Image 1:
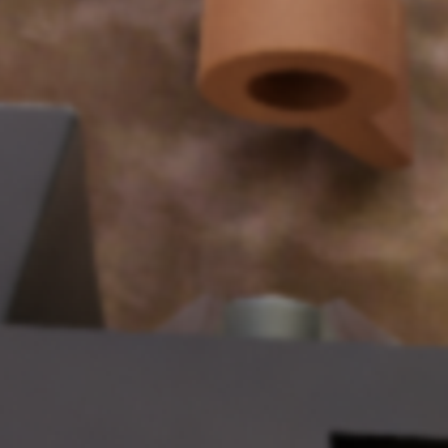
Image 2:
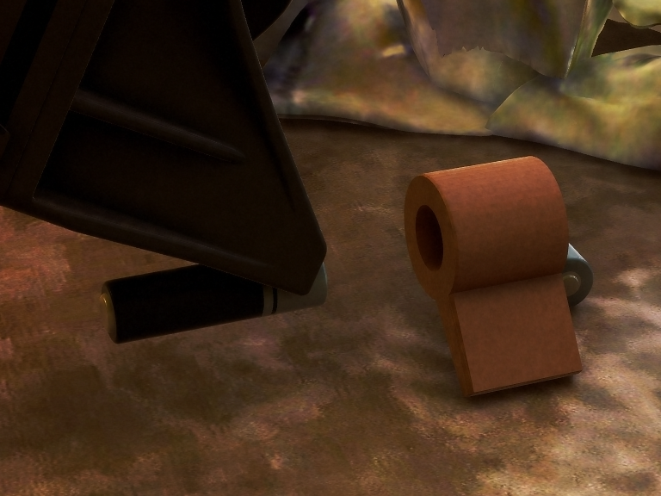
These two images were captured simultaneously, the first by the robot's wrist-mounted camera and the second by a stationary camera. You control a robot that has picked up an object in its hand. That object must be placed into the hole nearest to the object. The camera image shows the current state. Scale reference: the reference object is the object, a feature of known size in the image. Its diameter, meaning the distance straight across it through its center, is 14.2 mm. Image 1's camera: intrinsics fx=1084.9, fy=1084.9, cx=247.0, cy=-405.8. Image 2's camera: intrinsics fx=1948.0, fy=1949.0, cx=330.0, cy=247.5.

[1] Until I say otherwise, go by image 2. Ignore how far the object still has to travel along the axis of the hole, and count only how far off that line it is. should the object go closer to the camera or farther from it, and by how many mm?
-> closer to the camera, 4.2 mm
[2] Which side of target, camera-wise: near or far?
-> Far.
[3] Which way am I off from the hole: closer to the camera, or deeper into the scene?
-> Deeper into the scene.
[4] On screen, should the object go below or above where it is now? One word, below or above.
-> above
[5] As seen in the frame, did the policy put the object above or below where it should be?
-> Below
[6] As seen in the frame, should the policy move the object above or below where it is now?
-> Above
